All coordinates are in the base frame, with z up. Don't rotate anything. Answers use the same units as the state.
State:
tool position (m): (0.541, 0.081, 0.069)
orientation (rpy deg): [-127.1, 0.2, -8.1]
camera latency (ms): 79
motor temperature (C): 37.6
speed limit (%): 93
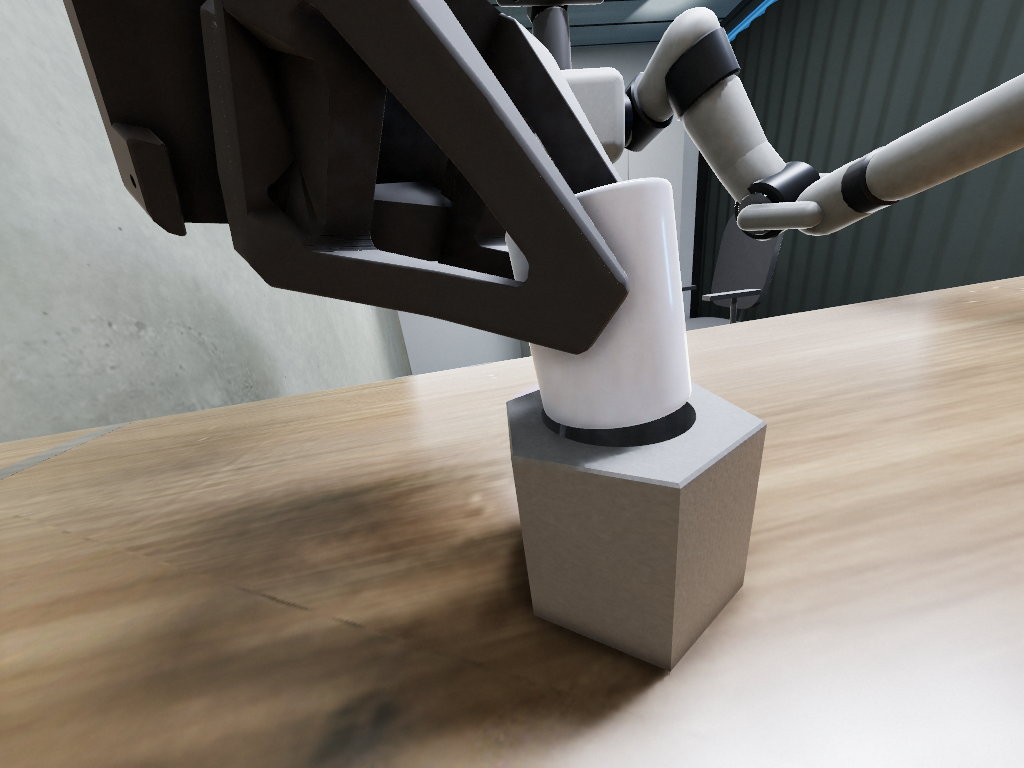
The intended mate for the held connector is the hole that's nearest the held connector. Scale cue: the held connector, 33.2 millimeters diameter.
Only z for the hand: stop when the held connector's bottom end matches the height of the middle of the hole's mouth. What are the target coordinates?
(0.541, 0.081, 0.067)

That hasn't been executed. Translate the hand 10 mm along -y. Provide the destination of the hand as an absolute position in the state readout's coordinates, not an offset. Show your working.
Now at (0.541, 0.081, 0.069)
Move by (0.000, -0.010, 0.000)
x: 0.541 + 0.000 = 0.541
y: 0.081 - 0.010 = 0.071
z: 0.069 + 0.000 = 0.069
Answer: (0.541, 0.071, 0.069)

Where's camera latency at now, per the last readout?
79 ms
